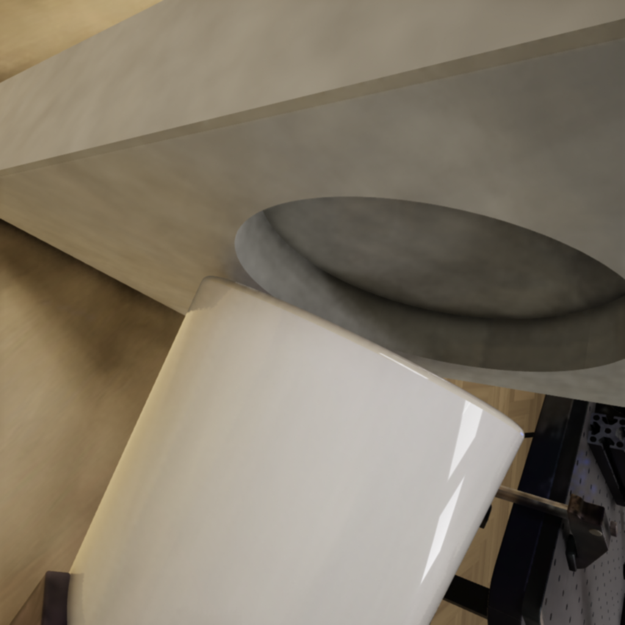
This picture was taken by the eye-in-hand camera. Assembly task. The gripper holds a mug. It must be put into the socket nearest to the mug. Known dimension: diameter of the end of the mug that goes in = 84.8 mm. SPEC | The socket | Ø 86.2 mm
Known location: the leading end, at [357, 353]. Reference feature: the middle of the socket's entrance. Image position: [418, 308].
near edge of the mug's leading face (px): [345, 327]
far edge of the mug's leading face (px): [363, 366]
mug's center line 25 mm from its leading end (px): [313, 444]
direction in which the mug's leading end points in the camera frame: [0.45, -0.89, 0.11]
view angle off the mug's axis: 86°
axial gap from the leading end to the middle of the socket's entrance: 10.1 mm
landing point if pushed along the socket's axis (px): [367, 316]

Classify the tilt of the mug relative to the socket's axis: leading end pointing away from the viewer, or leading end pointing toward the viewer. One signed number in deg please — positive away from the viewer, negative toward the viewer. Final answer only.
-8

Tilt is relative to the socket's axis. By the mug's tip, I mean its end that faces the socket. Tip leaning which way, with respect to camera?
Toward the camera.

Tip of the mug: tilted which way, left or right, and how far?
11° to the right

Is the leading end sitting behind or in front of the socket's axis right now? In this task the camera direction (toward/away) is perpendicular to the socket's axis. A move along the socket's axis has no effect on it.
behind

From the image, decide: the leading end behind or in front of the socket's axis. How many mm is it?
16.2 mm behind
